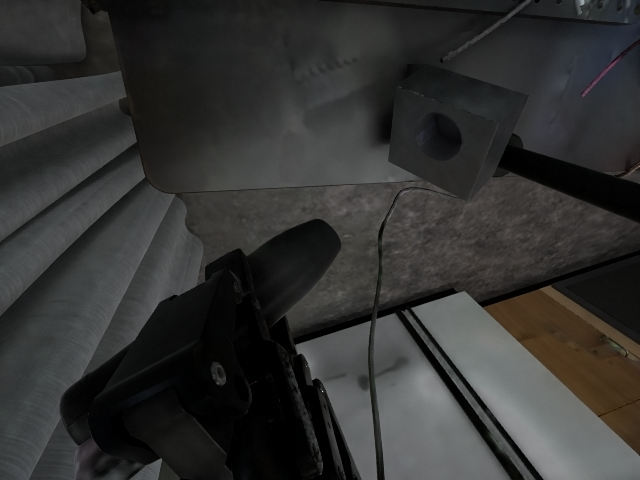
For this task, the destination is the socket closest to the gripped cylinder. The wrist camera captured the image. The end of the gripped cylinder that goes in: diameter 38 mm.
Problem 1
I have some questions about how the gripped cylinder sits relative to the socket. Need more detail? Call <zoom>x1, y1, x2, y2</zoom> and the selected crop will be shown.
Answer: <zoom>190, 50, 510, 370</zoom>
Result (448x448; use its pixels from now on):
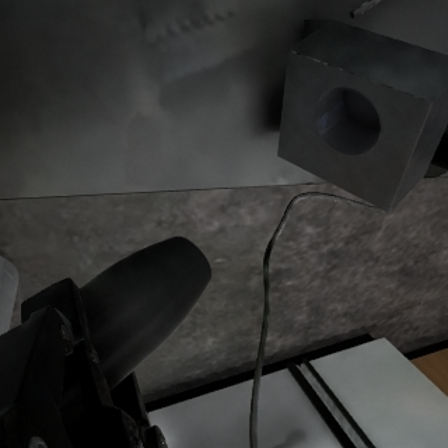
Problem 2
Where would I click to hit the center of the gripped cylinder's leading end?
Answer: (193,257)
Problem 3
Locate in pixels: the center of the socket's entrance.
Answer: (345,122)
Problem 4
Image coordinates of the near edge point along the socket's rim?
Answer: (370,101)
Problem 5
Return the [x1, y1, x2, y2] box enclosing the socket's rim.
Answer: [314, 87, 380, 154]
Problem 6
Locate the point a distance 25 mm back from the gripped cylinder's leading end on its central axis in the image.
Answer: (151,291)
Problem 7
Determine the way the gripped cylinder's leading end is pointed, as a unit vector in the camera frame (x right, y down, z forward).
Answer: [0.71, -0.59, 0.39]
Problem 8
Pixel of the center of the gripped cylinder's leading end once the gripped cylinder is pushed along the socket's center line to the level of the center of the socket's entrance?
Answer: (360,114)
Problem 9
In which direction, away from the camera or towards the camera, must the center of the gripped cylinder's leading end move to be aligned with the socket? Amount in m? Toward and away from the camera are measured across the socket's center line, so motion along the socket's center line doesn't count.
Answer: 0.011 m away
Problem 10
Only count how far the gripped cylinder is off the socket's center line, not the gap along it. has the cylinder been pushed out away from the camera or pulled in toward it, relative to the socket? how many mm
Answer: pulled in toward the camera, 11 mm
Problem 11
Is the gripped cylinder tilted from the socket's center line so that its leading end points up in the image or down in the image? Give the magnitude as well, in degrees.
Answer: 1° down
